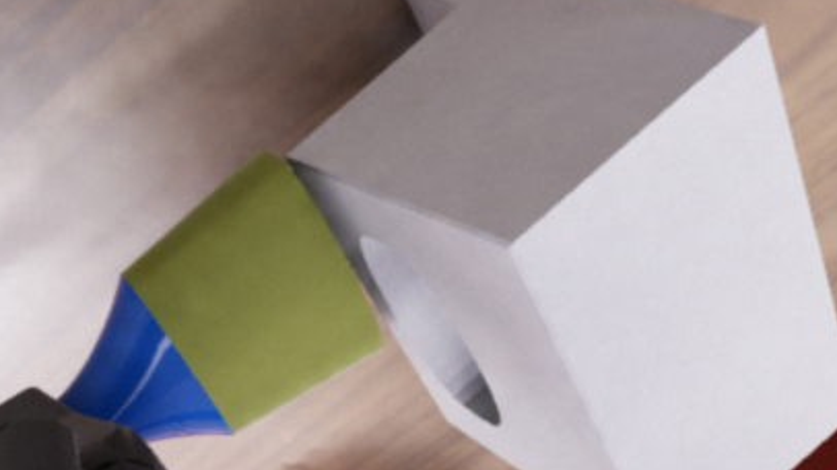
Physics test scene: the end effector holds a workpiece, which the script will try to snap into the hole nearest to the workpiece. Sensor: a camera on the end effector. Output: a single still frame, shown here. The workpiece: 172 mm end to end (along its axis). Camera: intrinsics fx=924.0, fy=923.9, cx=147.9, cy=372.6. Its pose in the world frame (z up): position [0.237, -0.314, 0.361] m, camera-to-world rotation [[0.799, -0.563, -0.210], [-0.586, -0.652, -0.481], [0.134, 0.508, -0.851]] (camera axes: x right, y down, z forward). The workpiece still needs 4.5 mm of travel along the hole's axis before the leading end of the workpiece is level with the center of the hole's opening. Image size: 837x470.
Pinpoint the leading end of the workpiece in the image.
(323, 254)

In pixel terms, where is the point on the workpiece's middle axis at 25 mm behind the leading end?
(229, 323)

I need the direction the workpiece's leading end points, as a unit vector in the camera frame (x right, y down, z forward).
[0.81, -0.59, 0.01]

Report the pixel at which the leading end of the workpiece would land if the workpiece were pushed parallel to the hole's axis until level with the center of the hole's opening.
(339, 240)

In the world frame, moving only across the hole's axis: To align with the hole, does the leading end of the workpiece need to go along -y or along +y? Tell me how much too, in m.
0.0210 m -y

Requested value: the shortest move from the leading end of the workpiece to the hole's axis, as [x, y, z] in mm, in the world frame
[4.1, -21.0, 18.3]

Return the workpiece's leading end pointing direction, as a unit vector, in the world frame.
[0.98, -0.09, -0.20]

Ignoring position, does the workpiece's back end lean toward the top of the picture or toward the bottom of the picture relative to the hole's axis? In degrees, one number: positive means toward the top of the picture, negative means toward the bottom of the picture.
5

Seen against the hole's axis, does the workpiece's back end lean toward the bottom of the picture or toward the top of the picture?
up

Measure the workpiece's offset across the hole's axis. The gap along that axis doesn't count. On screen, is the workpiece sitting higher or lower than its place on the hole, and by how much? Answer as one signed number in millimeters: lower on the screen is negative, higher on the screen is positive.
+27.9 mm

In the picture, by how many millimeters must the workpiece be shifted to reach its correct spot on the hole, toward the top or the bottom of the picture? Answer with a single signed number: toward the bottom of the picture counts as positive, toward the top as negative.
+27.9 mm

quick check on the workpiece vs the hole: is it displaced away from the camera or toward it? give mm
away from the camera, 3.6 mm

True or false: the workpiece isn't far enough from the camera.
False
